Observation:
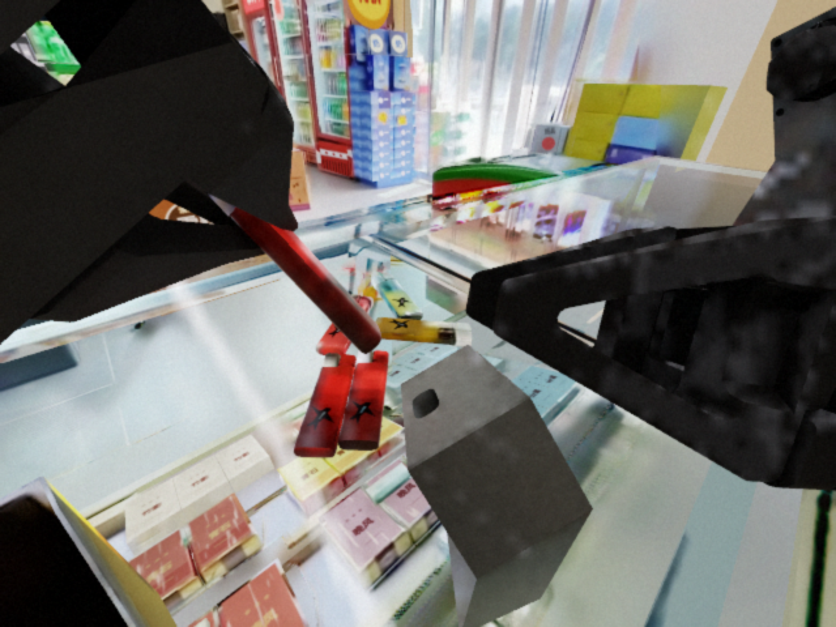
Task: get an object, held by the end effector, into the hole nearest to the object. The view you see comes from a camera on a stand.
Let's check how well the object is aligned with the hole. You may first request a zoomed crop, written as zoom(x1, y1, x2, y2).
zoom(190, 130, 560, 500)
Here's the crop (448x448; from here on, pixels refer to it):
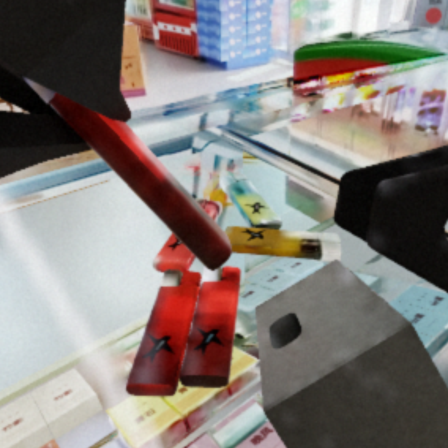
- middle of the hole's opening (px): x=284, y=329
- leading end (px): x=221, y=254
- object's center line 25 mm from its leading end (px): x=168, y=198
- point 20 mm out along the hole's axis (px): x=253, y=278
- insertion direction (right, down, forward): [0.50, 0.85, 0.12]
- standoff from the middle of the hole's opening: 31 mm
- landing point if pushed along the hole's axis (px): x=269, y=332

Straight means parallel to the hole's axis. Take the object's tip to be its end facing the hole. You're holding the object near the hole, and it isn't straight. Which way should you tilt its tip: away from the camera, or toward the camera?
toward

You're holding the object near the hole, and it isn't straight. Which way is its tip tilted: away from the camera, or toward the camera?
away

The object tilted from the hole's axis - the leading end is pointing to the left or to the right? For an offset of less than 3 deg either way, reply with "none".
right

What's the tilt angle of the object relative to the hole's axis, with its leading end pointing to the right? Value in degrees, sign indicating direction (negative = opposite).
+10.7

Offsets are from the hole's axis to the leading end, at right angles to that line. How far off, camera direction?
5 mm too far from the camera.

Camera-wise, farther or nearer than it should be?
Farther
